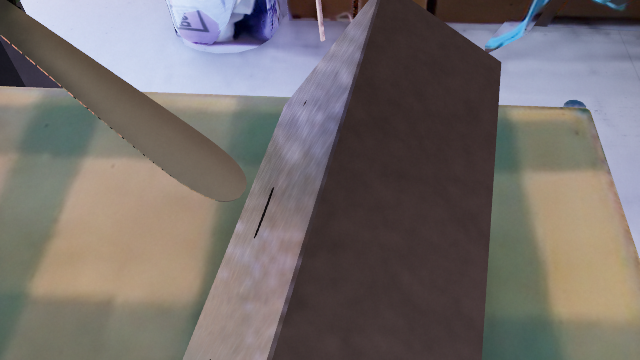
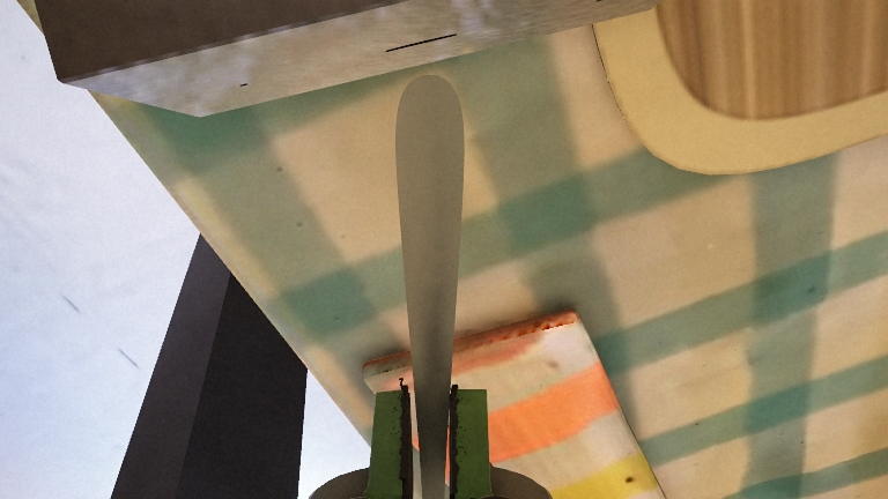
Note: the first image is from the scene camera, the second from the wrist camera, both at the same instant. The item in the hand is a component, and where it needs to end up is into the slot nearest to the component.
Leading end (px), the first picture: x=242, y=193
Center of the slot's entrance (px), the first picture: x=264, y=211
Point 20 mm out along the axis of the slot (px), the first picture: x=194, y=174
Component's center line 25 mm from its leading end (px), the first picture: x=159, y=135
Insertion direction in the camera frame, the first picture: [0.84, 0.47, 0.27]
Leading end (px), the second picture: x=429, y=75
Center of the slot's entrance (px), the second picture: x=421, y=42
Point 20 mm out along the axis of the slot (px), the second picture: x=441, y=131
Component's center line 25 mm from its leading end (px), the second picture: x=430, y=188
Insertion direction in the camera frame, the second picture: [-0.23, -0.97, -0.11]
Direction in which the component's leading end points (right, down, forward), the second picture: [-0.01, -0.98, -0.21]
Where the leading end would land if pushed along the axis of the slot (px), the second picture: x=421, y=40
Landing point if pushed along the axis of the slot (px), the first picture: x=268, y=207
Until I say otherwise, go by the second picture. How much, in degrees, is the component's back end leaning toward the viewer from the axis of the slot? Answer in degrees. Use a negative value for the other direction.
-6
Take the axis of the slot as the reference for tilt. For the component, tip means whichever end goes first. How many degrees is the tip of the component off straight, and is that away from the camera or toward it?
6°, toward the camera
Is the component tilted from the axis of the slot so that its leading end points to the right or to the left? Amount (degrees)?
13° right
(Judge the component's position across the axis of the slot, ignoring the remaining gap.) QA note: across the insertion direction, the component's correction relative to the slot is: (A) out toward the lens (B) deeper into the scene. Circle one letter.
B
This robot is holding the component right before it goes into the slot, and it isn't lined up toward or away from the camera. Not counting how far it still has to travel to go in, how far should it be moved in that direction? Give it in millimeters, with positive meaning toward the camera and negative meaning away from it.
-3 mm
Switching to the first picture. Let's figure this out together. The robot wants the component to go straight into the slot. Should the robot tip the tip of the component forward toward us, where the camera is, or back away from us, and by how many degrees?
Back away from us, 12 degrees.
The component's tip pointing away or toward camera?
toward
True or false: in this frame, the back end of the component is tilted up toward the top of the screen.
True
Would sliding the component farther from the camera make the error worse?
No
